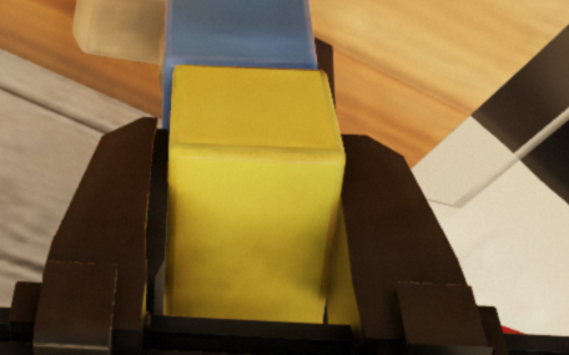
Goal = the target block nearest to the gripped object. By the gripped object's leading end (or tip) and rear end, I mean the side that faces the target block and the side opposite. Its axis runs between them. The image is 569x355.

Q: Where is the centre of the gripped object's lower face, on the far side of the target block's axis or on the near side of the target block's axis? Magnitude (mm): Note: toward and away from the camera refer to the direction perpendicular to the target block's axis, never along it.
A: 0.2 mm to the near side

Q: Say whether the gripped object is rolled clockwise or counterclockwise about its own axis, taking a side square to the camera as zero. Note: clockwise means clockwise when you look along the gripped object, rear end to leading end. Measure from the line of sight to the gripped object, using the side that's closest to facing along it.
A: clockwise

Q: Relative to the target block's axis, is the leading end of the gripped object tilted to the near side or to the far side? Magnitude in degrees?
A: 10.5 degrees to the far side

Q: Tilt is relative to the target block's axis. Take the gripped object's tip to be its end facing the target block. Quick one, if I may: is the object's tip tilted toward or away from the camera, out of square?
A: Away

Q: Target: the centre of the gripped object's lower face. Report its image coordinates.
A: (239, 196)

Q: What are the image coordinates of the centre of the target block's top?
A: (230, 176)

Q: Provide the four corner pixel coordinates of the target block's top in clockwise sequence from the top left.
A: (164, 60), (321, 66), (285, 273), (155, 267)

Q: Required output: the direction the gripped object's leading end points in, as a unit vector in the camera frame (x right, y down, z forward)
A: [0.04, -0.51, 0.86]

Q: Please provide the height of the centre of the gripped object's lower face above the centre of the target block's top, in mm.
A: 5.5

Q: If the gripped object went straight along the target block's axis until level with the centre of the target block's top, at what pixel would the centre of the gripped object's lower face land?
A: (238, 175)

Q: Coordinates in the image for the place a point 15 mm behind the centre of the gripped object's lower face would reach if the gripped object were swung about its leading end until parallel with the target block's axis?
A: (242, 255)
